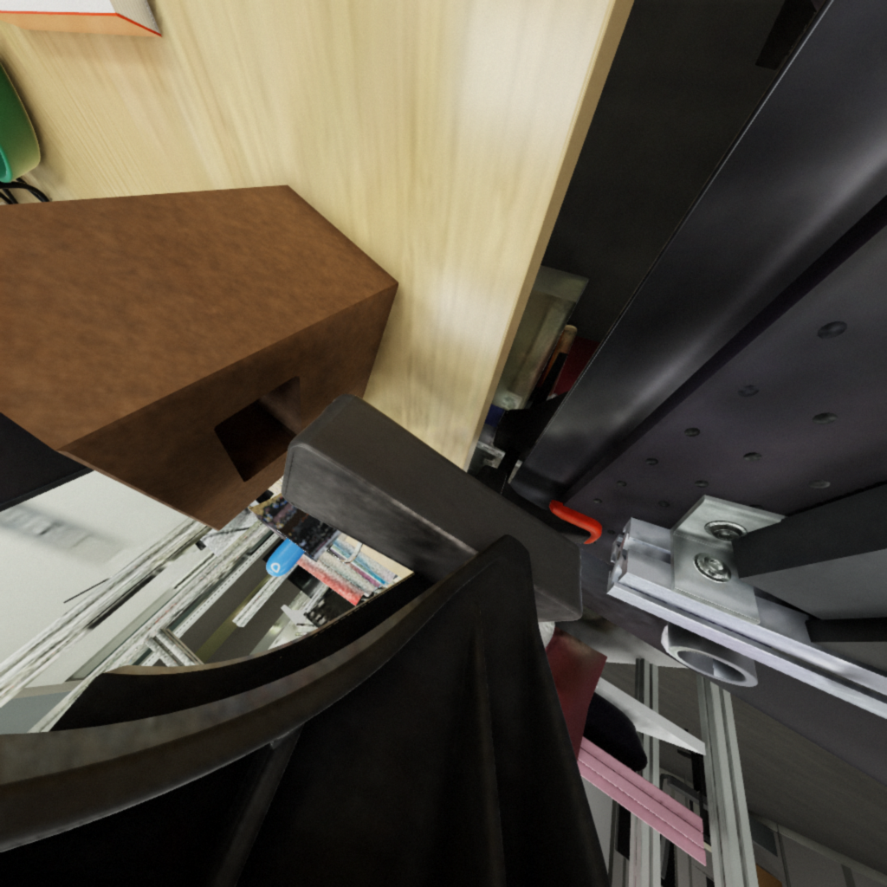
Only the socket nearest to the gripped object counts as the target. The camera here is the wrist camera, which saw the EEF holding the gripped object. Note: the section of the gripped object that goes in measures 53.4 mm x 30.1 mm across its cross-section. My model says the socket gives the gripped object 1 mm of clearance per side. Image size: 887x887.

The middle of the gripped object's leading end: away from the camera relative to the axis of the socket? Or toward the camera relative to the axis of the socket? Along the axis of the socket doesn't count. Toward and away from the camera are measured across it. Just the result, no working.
toward

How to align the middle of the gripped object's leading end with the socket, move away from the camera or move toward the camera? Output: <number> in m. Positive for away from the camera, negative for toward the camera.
0.0046

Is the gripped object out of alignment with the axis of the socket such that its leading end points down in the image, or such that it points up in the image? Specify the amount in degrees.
down, 6 degrees

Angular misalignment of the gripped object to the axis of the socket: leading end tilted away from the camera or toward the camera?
toward

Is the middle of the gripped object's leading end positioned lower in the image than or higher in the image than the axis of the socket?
higher

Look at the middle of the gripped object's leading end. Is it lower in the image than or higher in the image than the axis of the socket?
higher

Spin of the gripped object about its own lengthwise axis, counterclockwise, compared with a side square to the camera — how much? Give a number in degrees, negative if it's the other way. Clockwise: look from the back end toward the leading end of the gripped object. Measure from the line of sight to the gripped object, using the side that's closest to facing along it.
-29

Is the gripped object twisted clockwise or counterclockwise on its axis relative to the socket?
clockwise
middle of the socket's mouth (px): [269, 435]
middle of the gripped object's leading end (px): [307, 444]
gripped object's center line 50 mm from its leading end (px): [410, 508]
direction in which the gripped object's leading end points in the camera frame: [-0.81, -0.56, -0.17]
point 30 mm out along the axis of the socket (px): [328, 481]

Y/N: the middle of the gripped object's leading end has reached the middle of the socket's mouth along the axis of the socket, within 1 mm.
no
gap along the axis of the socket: 0.0145 m
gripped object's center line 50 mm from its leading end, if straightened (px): [403, 520]
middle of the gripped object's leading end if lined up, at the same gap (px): [298, 458]
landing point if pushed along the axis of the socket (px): [277, 421]
